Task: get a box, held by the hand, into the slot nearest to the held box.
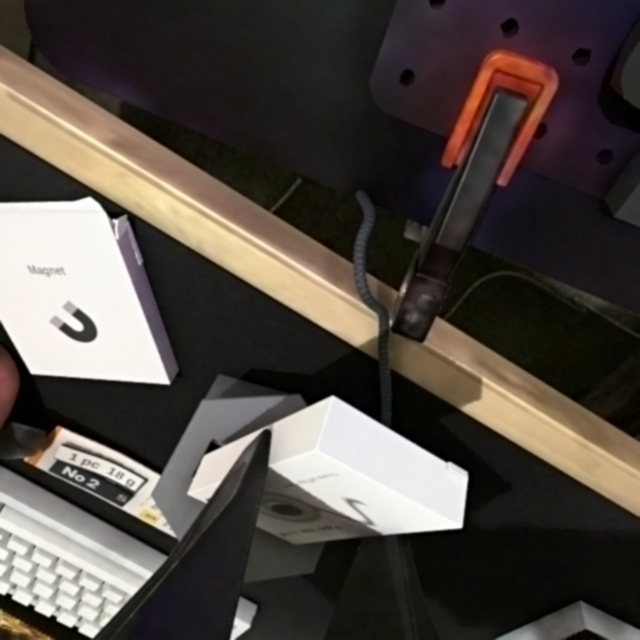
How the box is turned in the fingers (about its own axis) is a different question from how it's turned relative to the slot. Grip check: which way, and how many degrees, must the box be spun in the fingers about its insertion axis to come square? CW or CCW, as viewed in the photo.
CW 2°
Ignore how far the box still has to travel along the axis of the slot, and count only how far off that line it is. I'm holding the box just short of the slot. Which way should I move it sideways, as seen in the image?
Right.
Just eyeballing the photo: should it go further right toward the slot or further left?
It should go further right.
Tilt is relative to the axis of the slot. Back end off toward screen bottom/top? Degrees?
Toward screen top, 9°
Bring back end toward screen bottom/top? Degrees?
Toward screen bottom, 9°
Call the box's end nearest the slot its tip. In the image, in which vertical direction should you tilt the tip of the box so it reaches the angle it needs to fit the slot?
Up
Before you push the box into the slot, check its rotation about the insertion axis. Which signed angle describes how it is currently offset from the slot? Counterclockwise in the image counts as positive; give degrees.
+2°
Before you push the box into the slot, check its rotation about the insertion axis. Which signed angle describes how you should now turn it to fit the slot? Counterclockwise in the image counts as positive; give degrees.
-2°
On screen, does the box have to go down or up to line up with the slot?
Up
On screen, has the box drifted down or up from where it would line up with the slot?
Down
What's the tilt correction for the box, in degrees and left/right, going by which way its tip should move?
19° right
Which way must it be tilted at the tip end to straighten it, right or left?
right
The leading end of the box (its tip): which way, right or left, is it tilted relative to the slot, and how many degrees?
Left, 19°
